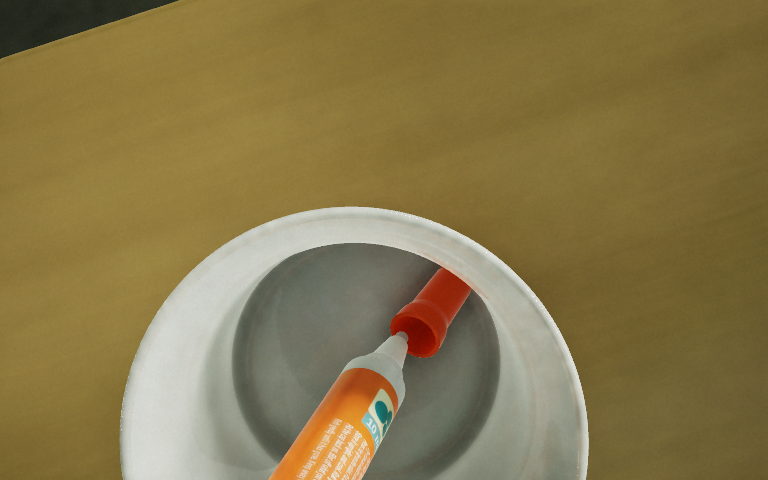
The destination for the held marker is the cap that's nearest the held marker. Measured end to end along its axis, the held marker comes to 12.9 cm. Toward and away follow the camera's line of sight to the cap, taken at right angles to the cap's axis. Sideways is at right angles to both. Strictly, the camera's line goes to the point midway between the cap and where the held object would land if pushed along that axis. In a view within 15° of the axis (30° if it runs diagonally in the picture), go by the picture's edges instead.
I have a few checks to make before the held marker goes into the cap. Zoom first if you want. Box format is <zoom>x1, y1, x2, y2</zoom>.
<zoom>310, 290, 460, 440</zoom>
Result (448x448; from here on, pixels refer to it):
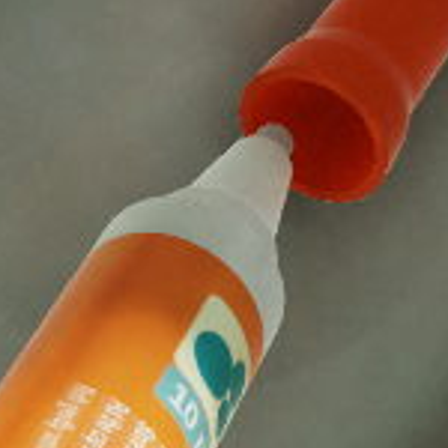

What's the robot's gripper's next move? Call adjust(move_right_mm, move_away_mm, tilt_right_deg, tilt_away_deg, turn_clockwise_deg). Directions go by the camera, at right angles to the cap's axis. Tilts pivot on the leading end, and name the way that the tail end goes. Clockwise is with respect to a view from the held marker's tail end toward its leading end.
adjust(2.6, -1.7, -3, 12, 0)

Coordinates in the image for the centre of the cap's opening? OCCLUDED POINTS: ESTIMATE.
(312, 136)

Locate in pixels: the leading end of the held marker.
(277, 137)

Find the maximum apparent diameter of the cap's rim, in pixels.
138

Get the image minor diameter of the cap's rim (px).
95

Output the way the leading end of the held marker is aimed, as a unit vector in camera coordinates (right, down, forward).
[0.32, -0.38, 0.87]

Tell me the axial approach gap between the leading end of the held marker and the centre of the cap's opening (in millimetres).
1.3

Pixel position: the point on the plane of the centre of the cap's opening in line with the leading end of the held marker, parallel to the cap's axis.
(283, 129)

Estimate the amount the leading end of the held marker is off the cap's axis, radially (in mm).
3.0
